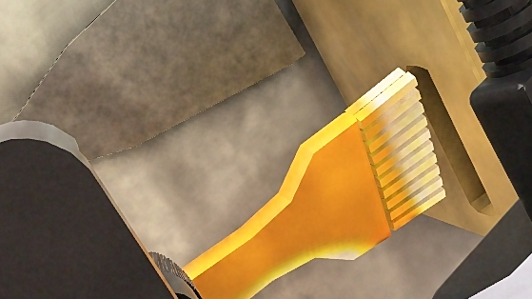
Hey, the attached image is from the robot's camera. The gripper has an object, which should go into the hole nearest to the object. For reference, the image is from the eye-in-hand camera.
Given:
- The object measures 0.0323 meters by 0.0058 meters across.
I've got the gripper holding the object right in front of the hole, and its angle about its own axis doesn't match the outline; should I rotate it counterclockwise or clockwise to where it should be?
Rotate it 20° counterclockwise.
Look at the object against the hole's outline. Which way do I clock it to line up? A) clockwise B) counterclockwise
B
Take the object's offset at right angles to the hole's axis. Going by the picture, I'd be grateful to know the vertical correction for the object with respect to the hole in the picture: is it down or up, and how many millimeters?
Down, 4.7 mm
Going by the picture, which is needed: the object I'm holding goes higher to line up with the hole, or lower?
lower
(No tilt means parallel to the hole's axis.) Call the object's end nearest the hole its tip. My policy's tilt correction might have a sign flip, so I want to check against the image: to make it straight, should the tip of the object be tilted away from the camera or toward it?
The tip should be tilted toward the camera.
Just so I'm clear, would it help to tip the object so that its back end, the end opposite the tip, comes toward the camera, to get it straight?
No
